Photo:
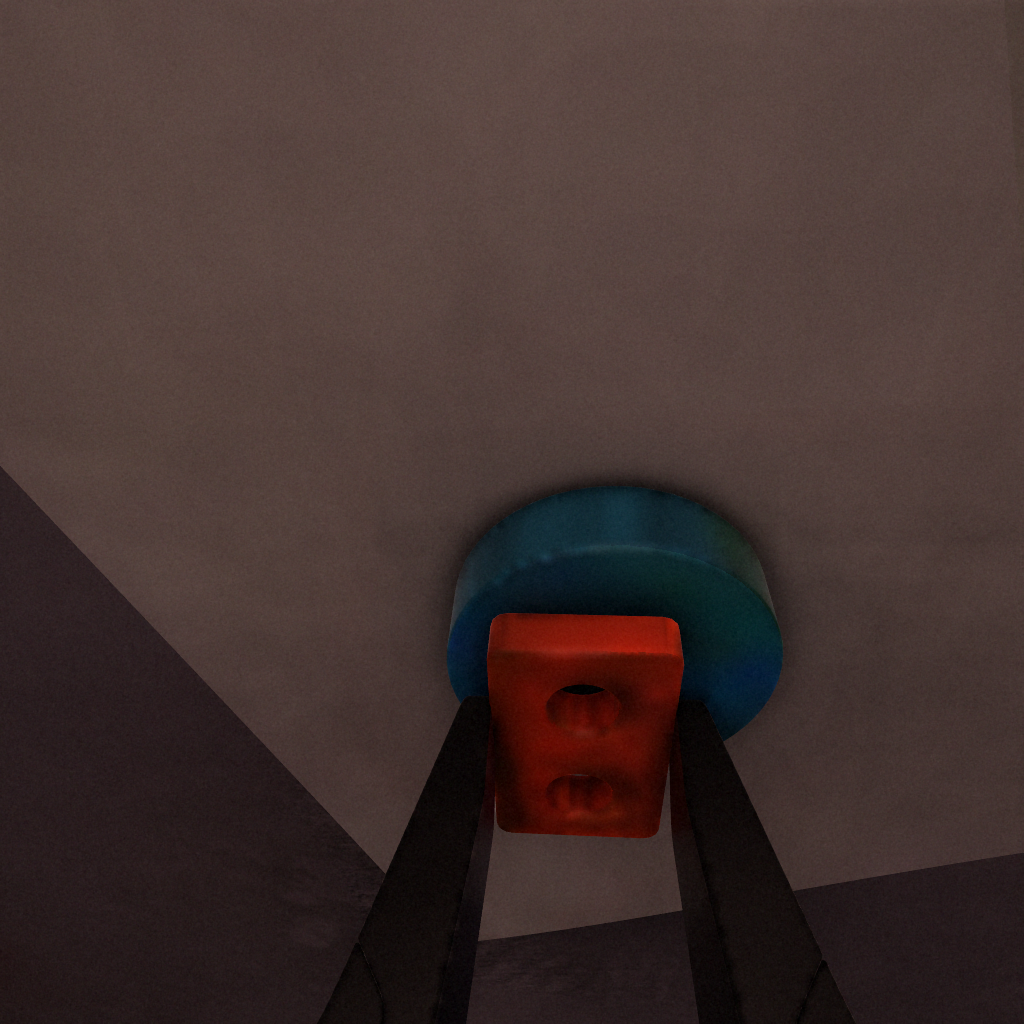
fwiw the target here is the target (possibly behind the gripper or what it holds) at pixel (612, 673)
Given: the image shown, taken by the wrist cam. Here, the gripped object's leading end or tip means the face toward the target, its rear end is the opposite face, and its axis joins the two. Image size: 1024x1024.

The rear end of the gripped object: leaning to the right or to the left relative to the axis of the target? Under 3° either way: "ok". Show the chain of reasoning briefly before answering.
Leading end at (580, 715)
10 mm back along its center line: (580, 771)
If it were straight, that would be at (581, 771)
The difference has a component of 1.2 px to the left
At about 7.04 px/mm, that's 1.2 / 7.04 = 0.2 mm
Its rear end leans asin(0.2 / 10) = 1° that way, so its leading end points to the right
=> ok
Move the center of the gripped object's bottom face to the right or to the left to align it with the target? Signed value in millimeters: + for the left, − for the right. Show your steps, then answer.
Leading end at (580, 715), target at (612, 673)
Gap along the axis ≈ 5.8 mm
Pushed straight on, it lands at (579, 685)
Its miss has a component of 33.4 px to the left
Scale that way ≈ 6.44 px/mm
Offset = 33.4 / 6.44 = 5.2 mm
=> -5.2
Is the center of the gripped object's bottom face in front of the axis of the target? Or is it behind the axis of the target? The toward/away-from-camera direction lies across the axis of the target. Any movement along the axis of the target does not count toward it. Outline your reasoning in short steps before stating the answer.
Leading end at (580, 715), target at (612, 673)
Gap along the axis ≈ 5.8 mm
Pushed straight on, it lands at (579, 685)
Its miss has a component of 11.3 px away from the viewer
Scale that way ≈ 4.27 px/mm
Offset = 11.3 / 4.27 = 2.6 mm
=> behind
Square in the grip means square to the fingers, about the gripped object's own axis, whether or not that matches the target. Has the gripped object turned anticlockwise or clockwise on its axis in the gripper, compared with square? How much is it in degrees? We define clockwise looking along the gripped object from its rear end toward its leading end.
1° clockwise
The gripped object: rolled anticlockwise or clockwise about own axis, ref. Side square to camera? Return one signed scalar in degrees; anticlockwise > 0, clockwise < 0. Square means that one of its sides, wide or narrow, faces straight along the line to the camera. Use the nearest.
-2
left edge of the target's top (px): (446, 677)
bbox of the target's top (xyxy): [445, 546, 785, 772]
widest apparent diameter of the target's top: 340 px
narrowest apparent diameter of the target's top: 225 px
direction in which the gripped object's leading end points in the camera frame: [0.06, -0.62, 0.79]
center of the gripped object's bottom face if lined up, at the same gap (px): (614, 703)
